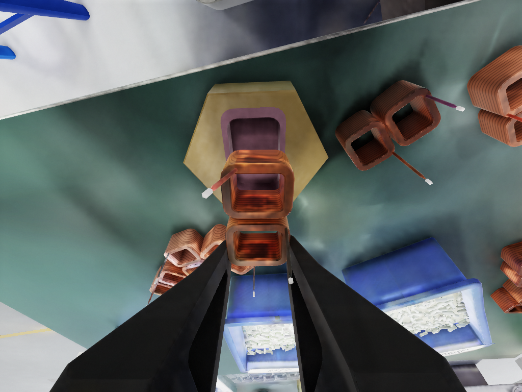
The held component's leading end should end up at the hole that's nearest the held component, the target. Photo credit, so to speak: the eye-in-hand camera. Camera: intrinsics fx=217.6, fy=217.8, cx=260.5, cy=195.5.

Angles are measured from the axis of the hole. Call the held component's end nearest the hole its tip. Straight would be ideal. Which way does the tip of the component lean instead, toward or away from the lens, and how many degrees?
Away from the lens, 11°

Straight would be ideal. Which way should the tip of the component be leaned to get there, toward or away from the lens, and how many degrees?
Toward the lens, 11°

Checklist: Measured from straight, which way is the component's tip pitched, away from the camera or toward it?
The tip is pitched 11° away from the camera.

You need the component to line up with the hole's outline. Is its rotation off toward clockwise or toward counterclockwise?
It's off toward clockwise.

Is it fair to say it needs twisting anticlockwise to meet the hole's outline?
Yes

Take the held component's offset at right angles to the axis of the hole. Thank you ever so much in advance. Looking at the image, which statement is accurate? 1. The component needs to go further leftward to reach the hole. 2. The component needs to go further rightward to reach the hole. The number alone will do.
1

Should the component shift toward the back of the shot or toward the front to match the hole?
Toward the front

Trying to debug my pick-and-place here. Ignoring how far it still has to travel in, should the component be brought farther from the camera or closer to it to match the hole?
Closer
